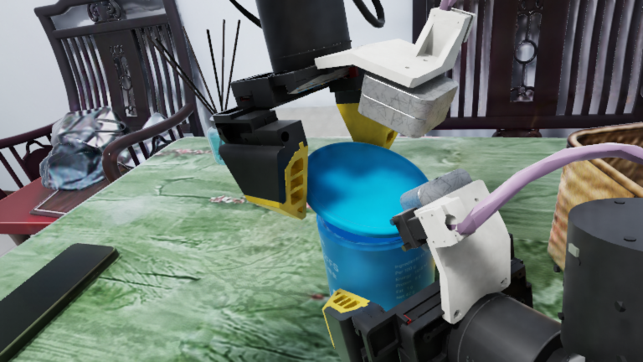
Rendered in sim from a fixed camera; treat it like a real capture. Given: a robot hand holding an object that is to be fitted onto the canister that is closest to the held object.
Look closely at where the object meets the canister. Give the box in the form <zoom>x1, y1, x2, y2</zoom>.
<zoom>260, 70, 490, 300</zoom>
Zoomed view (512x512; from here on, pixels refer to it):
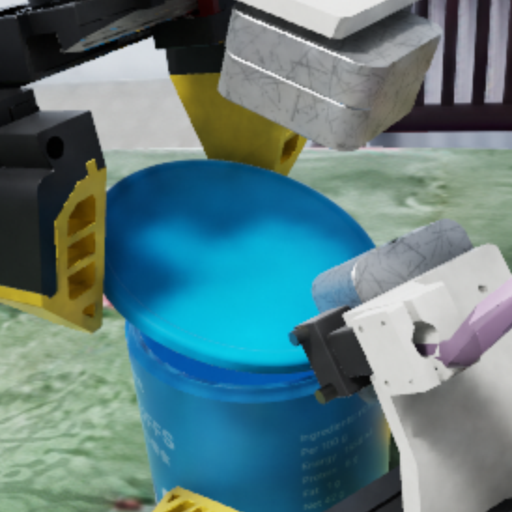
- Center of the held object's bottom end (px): (236, 257)
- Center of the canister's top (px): (254, 305)
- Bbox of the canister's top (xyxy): [132, 241, 383, 387]
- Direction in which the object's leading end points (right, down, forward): [-0.15, 0.75, 0.64]
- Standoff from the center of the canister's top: 27.8 mm
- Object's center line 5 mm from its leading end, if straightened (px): (234, 245)
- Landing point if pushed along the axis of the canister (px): (242, 324)
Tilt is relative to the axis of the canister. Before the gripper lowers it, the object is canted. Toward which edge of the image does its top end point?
Right
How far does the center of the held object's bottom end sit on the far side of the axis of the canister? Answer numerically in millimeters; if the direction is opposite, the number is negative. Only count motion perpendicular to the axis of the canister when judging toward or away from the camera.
-11.0
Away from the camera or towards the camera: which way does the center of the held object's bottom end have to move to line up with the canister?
Away
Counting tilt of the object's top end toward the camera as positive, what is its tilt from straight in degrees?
9°
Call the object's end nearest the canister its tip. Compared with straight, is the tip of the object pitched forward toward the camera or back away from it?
The tip is pitched back away from the camera.
